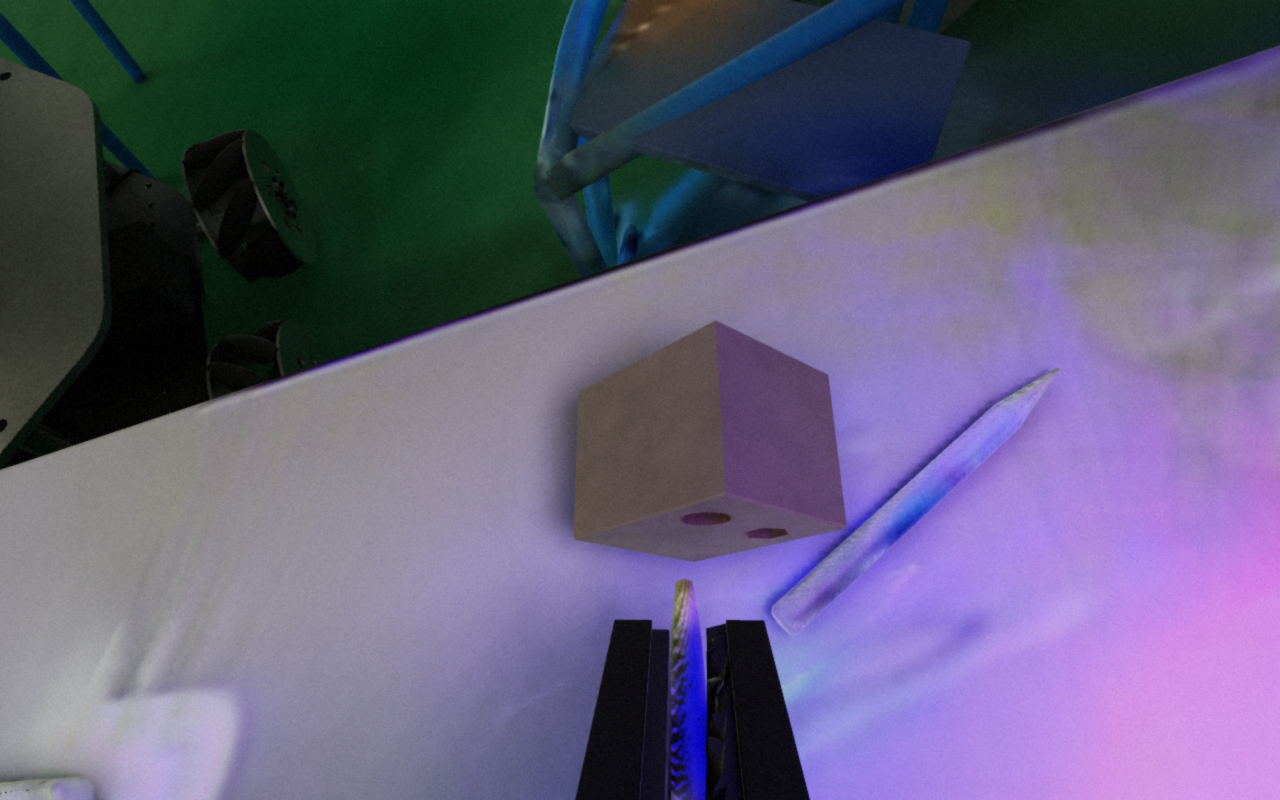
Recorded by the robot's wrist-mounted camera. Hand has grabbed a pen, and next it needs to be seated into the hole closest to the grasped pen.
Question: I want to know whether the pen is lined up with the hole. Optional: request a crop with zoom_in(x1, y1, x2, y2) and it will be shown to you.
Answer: zoom_in(510, 440, 820, 750)
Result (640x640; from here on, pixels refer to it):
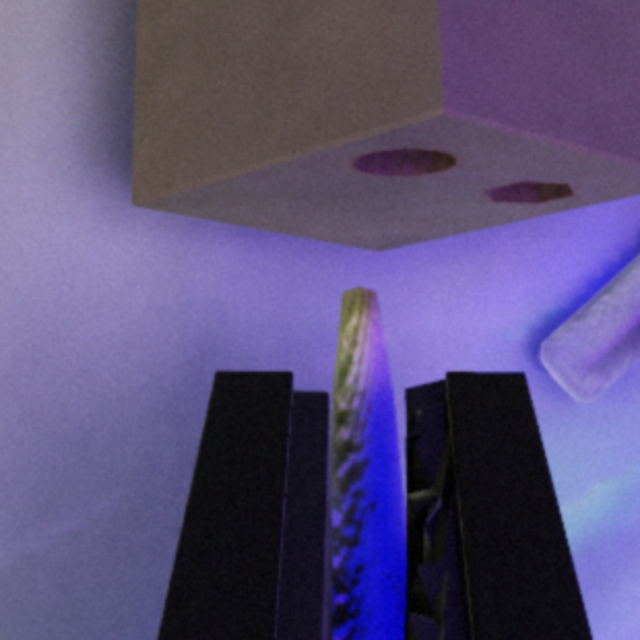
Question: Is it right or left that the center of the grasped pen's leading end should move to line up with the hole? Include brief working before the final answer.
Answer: Leading end at (359, 286), hole at (404, 163)
Gap along the axis ≈ 11.2 mm
Pushed straight in, it lands at (356, 168)
Its miss has a component of 48.5 px left
Scale that way ≈ 10.54 px/mm
Offset = 48.5 / 10.54 = 4.6 mm
Answer: right
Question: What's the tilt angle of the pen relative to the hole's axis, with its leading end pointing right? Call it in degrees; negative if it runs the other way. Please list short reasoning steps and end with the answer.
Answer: Leading end at (359, 286)
20 mm back along its center line: (366, 518)
If it were straight, that would be at (366, 518)
The difference has a component of 0.3 px left
At about 11.44 px/mm, that's 0.3 / 11.44 = 0.0 mm
Its back end leans asin(0.0 / 20) = 0° that way
Answer: 0
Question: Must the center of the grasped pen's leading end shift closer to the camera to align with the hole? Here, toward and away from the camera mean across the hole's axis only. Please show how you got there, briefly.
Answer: Leading end at (359, 286), hole at (404, 163)
Gap along the axis ≈ 11.2 mm
Pushed straight in, it lands at (356, 168)
Its miss has a component of 4.3 px farther from the camera
Scale that way ≈ 2.68 px/mm
Offset = 4.3 / 2.68 = 1.6 mm
Answer: yes
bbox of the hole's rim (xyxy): [352, 149, 456, 175]
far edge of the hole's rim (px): (404, 176)
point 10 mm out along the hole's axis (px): (409, 269)
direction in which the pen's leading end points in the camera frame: [-0.01, -0.93, 0.38]
